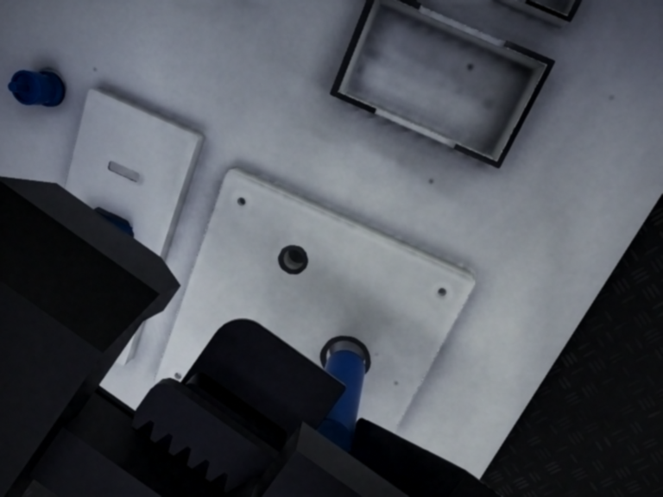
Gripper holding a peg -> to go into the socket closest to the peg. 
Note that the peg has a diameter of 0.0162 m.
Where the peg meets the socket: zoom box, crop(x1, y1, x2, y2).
crop(260, 300, 450, 490)
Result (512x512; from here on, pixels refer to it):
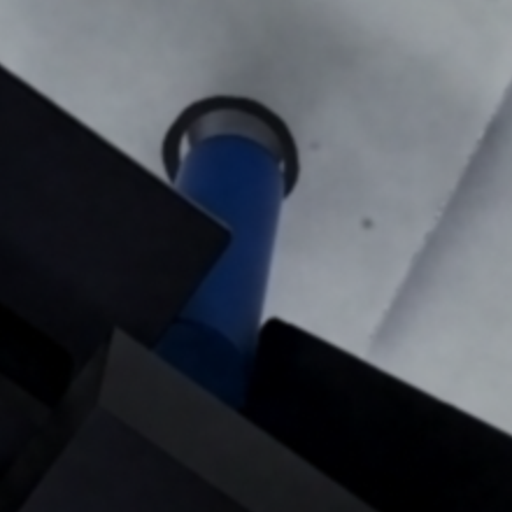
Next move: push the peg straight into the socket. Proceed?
Not yet. Shift the peg 0.10 cm left and 0.30 cm to the far side. Then slide it straight in.
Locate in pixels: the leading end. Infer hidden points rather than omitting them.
(231, 181)
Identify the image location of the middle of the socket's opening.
(231, 157)
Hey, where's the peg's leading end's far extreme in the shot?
(218, 227)
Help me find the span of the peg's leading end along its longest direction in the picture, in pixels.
107
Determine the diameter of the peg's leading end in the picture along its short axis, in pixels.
95
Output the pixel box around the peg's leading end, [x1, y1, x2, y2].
[178, 132, 284, 229]
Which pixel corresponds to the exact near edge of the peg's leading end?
(244, 135)
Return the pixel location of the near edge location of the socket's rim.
(244, 111)
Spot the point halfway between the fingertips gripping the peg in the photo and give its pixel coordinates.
(207, 308)
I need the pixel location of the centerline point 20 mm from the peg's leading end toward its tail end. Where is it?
(213, 250)
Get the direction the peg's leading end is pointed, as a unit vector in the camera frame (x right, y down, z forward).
[0.15, -0.25, 0.96]
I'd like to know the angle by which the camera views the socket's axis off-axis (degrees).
28
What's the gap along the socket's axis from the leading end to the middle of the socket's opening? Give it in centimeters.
1.26 cm
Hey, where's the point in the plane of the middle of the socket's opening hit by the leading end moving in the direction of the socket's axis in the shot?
(241, 143)
